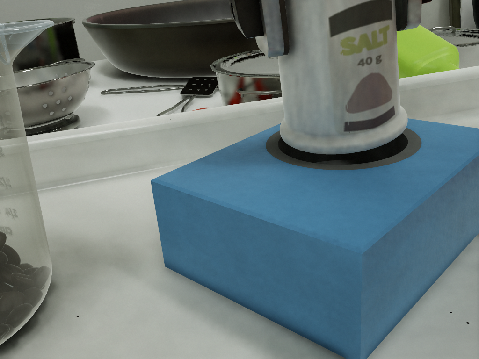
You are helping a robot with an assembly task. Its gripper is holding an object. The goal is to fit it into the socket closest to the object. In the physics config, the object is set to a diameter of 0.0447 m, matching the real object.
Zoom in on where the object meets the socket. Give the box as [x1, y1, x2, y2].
[190, 10, 450, 270]
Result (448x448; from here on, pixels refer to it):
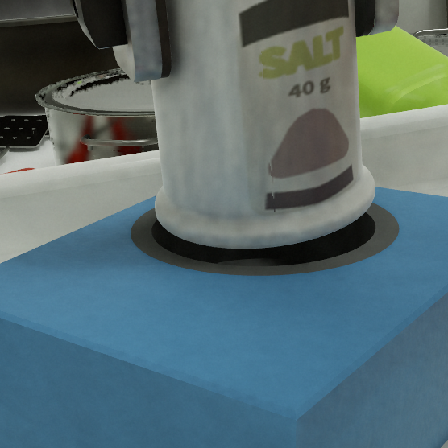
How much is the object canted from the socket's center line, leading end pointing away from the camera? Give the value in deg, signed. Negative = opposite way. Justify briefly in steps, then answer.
If it were straight, the object would be seen about 72° from end-on
It's seen about 66° from end-on
Its upper end leans 72 - 66 = 6° towards the camera, so its leading end points away from the camera
So: 6
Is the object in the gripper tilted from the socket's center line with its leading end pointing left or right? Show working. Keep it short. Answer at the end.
Leading end at (262, 202)
30 mm back along its center line: (250, 60)
If it were straight, that would be at (262, 55)
The difference has a component of 11.3 px left
At about 5.26 px/mm, that's 11.3 / 5.26 = 2.1 mm
Its upper end leans asin(2.1 / 30) = 4° that way, so its leading end points right
So: Right
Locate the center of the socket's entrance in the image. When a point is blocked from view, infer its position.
(260, 225)
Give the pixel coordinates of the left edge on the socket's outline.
(152, 227)
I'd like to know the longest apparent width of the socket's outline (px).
223 px
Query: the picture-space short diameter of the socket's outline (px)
74 px
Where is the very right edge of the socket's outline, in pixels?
(375, 223)
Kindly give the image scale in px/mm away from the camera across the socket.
1.6
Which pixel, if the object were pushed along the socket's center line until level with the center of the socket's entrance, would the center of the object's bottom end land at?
(262, 226)
